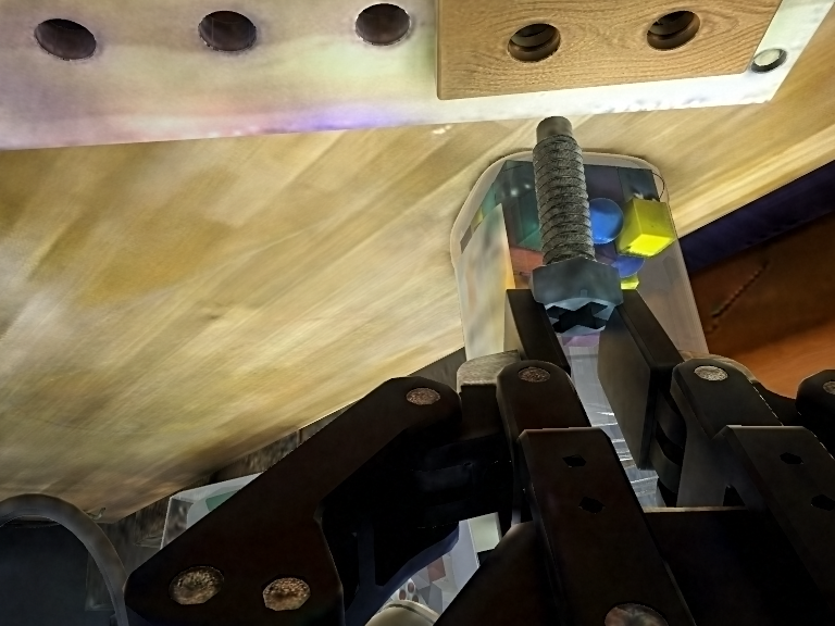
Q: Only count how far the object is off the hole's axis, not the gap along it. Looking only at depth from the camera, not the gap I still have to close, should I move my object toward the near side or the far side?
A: Toward the far side.

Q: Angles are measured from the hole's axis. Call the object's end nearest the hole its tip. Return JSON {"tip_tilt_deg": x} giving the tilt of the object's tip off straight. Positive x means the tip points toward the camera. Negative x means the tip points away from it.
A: {"tip_tilt_deg": -3}

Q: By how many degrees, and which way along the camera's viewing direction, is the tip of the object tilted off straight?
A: 3° away from the camera

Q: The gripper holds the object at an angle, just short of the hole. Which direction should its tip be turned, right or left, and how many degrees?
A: Left, 4 degrees
